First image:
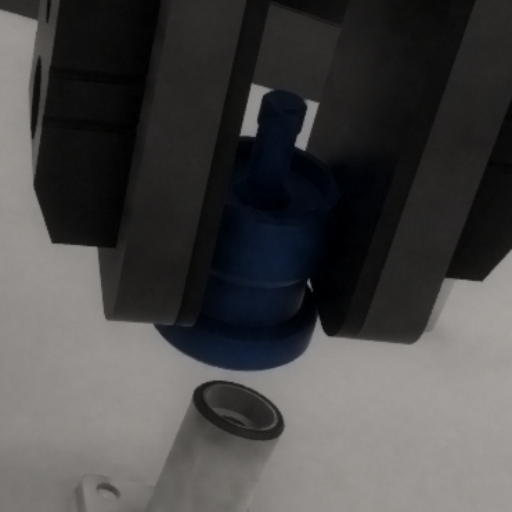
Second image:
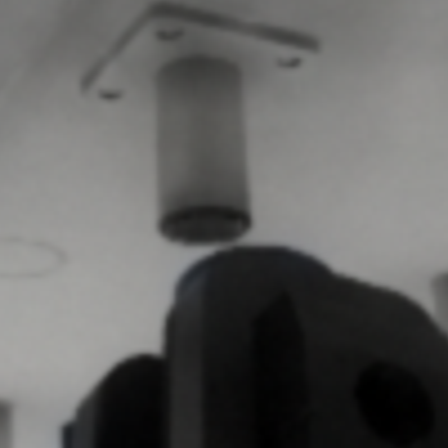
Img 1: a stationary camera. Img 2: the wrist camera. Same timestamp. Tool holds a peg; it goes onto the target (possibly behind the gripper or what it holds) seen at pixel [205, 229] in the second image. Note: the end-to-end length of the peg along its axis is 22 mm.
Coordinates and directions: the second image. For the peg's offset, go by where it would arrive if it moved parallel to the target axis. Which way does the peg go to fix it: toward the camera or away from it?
Away from the camera, 0.8 mm.

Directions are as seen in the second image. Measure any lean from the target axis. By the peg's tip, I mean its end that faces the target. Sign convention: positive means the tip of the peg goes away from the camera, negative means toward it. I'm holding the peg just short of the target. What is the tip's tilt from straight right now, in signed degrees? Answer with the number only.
13

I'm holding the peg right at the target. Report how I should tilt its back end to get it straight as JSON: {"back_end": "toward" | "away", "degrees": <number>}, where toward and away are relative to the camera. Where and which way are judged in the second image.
{"back_end": "away", "degrees": 13}

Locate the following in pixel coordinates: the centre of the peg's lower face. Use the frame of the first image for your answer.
(229, 322)

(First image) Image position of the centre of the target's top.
(240, 406)

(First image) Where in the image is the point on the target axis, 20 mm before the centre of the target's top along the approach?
(328, 205)

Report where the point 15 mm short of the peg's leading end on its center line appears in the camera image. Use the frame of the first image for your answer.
(266, 175)

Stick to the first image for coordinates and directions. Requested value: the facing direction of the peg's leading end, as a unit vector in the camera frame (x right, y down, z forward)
[-0.18, 0.80, 0.58]

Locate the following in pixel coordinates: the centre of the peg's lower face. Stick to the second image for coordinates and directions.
(256, 287)

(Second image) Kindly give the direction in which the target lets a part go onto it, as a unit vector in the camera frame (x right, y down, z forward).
[-0.08, -0.90, 0.42]

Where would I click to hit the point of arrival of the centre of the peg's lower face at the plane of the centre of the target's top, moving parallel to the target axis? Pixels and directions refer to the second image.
(252, 224)

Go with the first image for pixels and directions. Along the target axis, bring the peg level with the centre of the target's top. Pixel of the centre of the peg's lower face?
(205, 379)
